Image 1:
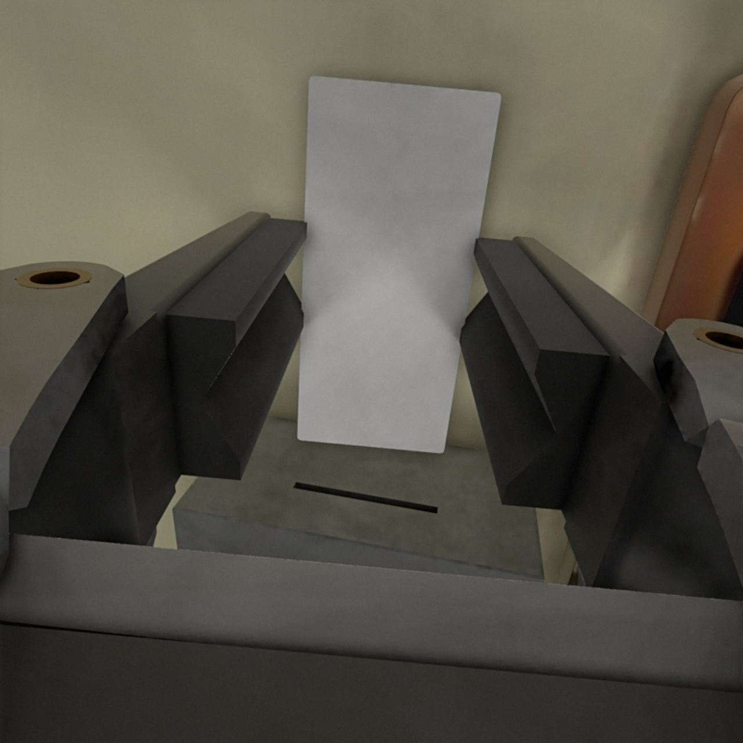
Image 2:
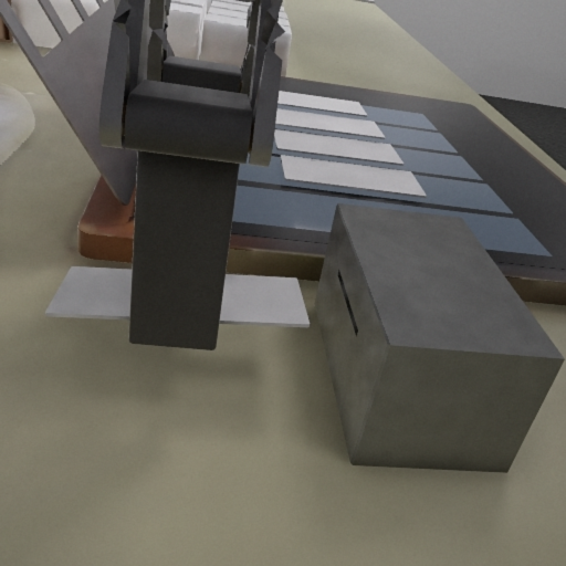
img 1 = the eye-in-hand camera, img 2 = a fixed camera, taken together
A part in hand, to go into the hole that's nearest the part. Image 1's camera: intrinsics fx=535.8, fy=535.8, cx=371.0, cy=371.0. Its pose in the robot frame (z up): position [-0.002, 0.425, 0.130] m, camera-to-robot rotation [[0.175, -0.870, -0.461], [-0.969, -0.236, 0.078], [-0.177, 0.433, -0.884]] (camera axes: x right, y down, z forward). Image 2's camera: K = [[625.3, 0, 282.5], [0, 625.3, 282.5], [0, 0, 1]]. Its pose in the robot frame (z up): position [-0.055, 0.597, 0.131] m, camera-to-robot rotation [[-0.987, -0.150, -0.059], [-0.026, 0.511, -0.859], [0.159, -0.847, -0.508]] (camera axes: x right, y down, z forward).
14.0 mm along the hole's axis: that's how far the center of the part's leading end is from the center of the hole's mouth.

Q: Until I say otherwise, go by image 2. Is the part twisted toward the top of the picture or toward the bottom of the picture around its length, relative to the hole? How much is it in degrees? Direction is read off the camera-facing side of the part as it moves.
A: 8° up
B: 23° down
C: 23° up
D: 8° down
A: A
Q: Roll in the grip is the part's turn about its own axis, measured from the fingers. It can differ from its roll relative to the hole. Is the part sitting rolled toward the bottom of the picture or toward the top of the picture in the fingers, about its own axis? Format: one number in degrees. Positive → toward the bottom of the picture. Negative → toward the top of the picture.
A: 0
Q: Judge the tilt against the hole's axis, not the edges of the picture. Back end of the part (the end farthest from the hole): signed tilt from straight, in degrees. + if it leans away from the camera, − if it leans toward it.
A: 2°
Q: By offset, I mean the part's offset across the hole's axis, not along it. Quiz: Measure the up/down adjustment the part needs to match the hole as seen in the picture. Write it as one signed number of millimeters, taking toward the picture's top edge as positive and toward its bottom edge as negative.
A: +1.4 mm
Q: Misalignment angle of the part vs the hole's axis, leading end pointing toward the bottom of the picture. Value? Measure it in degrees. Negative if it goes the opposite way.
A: -2
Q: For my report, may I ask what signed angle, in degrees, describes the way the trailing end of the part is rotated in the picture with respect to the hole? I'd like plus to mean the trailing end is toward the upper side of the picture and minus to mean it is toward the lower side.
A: -2°
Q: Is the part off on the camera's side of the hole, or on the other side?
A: the other side
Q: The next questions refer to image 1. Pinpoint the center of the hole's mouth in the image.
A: (364, 497)
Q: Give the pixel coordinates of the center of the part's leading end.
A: (370, 445)
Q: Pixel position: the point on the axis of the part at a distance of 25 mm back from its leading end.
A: (380, 345)
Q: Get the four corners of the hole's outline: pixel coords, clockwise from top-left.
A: (295, 481), (438, 507), (437, 513), (292, 488)
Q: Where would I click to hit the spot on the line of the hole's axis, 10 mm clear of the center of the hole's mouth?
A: (367, 463)
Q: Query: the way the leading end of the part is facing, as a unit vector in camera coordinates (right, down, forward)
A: [-0.08, 0.91, 0.40]
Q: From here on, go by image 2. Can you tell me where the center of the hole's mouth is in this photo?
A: (347, 300)
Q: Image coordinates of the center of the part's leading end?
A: (302, 300)
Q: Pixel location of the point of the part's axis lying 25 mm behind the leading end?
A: (223, 297)
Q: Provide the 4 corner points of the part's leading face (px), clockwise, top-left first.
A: (297, 277), (310, 324), (309, 327), (296, 280)
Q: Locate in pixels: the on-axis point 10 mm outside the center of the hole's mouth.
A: (316, 297)
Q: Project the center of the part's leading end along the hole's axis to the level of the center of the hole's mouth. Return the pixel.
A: (345, 304)
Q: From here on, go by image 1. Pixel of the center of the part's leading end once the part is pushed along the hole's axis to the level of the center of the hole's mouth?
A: (366, 492)
